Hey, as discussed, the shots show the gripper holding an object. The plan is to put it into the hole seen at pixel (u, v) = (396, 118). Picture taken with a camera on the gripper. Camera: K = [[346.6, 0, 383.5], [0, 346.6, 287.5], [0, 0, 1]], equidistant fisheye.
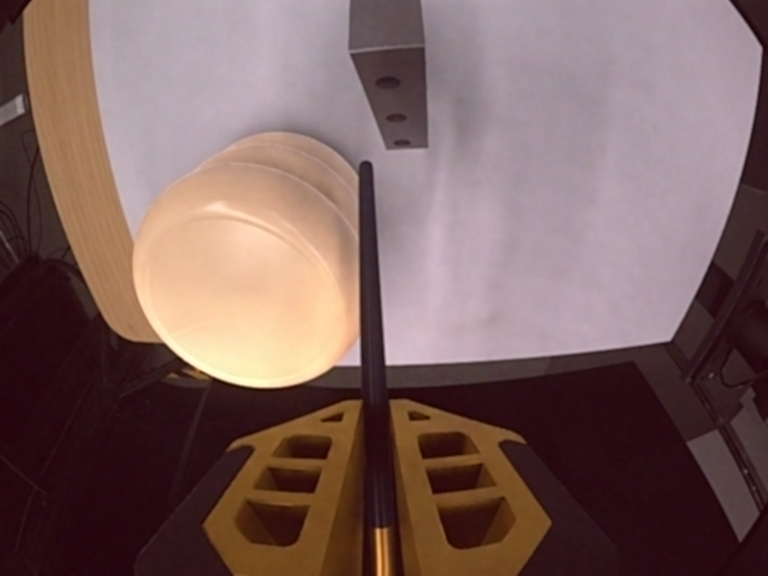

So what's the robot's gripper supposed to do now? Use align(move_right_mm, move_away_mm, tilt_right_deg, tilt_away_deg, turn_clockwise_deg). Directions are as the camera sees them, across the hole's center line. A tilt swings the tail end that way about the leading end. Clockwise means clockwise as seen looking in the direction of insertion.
align(9.5, -2.0, -1, 8, 0)
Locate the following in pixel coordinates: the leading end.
(365, 161)
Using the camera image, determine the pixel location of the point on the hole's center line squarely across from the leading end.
(397, 158)
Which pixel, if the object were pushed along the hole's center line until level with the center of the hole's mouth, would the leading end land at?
(365, 121)
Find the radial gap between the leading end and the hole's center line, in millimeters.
10 mm
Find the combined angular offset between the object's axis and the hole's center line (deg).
8°
